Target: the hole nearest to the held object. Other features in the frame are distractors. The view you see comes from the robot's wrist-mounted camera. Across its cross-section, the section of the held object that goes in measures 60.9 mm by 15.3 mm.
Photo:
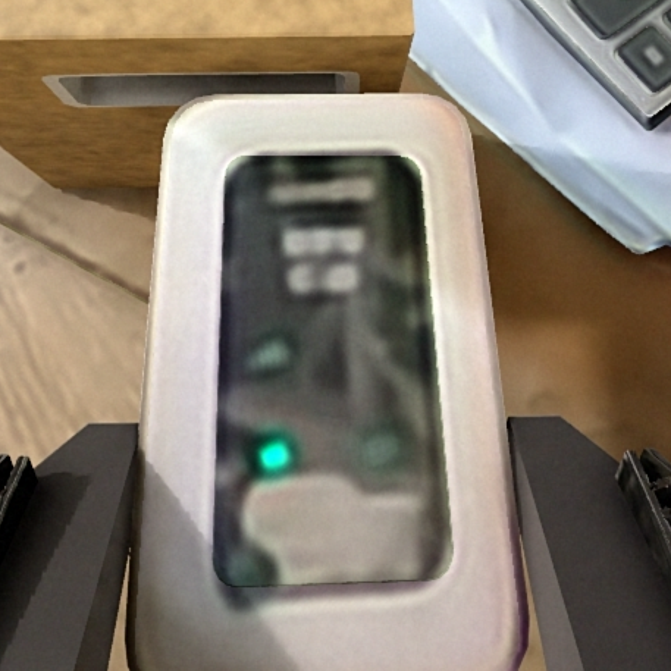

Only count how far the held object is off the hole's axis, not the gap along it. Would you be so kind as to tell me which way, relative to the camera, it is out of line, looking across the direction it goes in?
Toward the camera
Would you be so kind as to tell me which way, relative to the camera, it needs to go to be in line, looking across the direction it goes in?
Away from the camera
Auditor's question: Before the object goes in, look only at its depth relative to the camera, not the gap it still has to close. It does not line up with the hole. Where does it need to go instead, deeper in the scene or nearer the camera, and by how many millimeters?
Deeper in the scene, 12 mm
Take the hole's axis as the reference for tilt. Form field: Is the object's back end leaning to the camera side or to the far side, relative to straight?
The back end leans 2° to the far side.
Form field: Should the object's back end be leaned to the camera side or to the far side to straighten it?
The back end should be leaned 2° to the camera side.
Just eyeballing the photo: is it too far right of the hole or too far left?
It's too far right.
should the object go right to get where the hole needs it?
no
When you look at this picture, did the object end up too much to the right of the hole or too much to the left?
right
